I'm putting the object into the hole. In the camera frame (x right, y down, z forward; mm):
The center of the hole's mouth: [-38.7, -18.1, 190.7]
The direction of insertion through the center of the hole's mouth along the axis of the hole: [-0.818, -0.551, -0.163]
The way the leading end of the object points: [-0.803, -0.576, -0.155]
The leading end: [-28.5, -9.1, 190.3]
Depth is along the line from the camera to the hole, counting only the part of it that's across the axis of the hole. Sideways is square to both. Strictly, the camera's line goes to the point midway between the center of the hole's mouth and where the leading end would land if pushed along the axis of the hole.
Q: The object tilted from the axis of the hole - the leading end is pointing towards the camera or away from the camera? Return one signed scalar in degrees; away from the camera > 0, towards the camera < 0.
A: 0.4
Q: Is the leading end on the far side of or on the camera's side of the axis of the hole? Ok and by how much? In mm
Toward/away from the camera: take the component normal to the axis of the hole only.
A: Camera's side, 2.5 mm
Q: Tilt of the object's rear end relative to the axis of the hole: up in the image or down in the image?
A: Down
